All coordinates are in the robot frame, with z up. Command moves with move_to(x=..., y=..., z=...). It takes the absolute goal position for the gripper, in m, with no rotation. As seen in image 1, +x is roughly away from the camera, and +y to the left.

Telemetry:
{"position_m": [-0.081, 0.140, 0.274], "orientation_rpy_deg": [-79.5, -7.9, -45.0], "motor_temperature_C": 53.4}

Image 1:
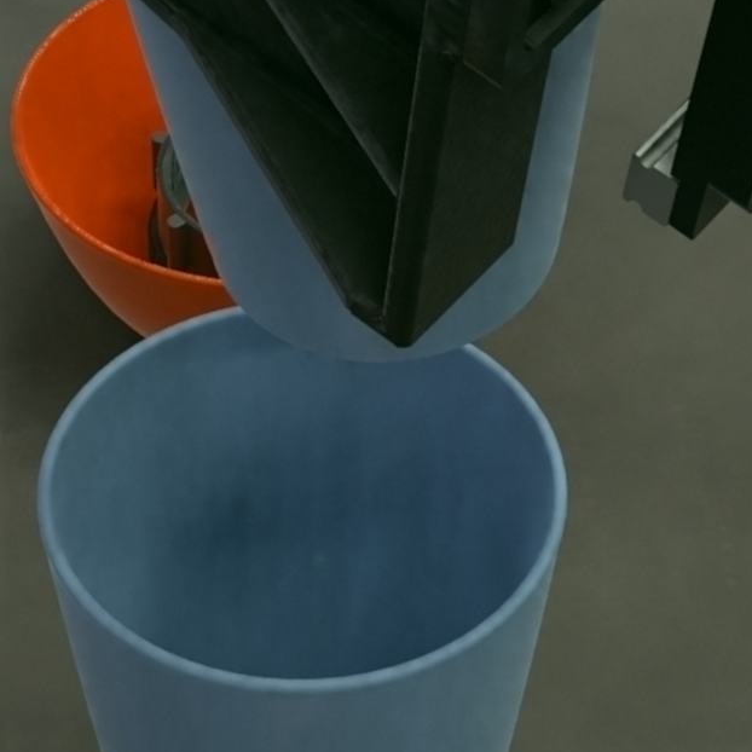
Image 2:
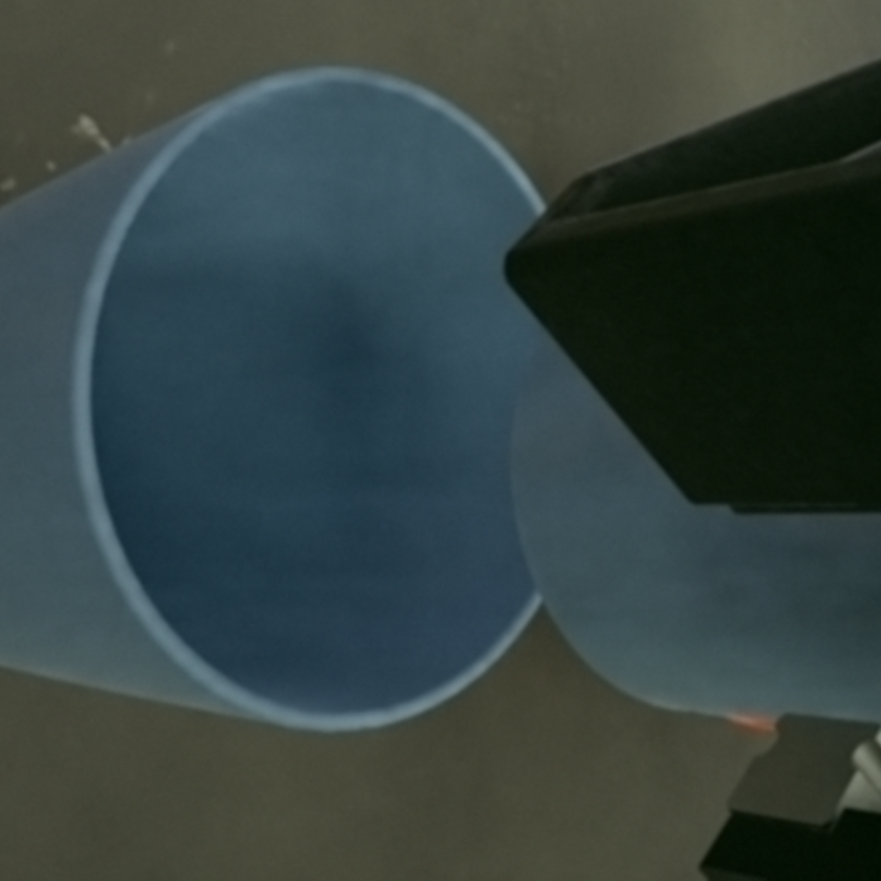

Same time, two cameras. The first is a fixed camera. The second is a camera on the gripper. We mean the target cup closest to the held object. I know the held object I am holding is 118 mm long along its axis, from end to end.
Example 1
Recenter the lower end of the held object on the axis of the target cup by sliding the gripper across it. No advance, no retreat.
move_to(x=-0.099, y=0.155, z=0.274)

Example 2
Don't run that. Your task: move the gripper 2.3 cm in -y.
move_to(x=-0.081, y=0.117, z=0.274)
